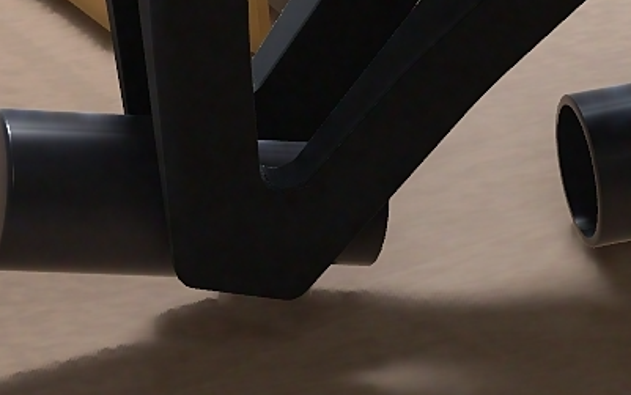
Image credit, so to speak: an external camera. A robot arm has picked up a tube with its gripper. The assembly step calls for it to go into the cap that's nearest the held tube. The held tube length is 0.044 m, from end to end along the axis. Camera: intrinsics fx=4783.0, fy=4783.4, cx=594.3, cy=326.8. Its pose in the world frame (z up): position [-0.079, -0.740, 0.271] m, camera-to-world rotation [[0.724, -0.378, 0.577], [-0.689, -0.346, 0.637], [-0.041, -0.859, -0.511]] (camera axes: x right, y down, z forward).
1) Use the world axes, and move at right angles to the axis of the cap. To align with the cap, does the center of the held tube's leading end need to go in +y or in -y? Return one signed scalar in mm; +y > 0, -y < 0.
1.8
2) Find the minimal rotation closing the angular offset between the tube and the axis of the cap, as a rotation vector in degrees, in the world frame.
[-6, -13, 0]
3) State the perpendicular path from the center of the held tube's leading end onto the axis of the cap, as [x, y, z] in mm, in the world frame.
[0.9, 1.8, -1.7]
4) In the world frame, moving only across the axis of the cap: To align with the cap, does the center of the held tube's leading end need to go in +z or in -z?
-z
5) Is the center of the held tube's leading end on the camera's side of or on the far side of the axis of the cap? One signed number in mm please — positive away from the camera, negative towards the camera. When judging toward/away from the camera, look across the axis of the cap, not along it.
-2.6
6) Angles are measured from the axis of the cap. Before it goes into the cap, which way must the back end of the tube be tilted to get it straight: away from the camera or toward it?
The back end must be tilted 8° away from the camera.
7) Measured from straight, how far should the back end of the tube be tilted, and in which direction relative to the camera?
8°, away from the camera
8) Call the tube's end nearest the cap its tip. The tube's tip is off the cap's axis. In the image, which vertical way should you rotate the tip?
Up
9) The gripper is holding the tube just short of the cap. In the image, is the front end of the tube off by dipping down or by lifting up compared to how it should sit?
down
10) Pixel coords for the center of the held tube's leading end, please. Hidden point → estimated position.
[369, 205]
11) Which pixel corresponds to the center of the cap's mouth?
[577, 171]
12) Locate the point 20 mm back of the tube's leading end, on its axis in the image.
[197, 198]
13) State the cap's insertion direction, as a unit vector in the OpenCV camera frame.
[0.95, -0.19, 0.24]
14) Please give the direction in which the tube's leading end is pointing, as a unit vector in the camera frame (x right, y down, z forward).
[0.93, 0.03, 0.36]
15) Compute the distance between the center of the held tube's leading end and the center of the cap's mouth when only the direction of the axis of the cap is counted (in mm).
24.9
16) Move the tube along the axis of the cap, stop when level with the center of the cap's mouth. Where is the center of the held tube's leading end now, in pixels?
[582, 166]
